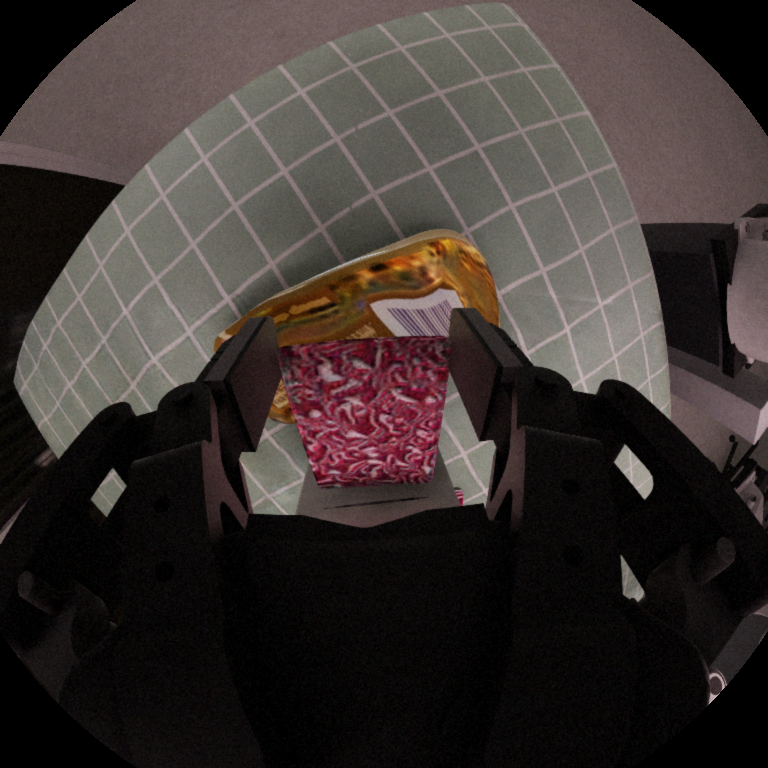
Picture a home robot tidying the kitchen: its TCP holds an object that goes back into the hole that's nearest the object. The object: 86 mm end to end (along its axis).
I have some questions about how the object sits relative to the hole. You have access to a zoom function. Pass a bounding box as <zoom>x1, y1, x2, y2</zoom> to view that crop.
<zoom>200, 280, 520, 600</zoom>
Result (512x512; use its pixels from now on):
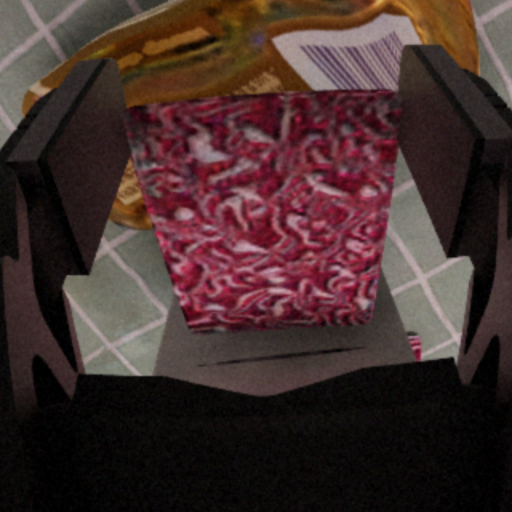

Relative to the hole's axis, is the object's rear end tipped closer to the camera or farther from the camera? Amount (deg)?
closer, 21 deg

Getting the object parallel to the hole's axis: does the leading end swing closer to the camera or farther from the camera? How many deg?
closer, 21 deg

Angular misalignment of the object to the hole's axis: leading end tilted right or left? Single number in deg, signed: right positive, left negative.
-2

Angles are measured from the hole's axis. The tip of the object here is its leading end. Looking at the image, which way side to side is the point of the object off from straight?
Left

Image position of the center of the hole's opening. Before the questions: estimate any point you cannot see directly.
[284, 356]

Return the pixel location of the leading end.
[280, 330]

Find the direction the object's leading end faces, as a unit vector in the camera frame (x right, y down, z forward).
[0.03, 0.75, 0.66]

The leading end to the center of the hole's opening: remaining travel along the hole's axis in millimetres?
11 mm

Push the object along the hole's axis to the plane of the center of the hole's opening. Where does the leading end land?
[285, 356]

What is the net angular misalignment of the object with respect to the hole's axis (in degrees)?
21 deg
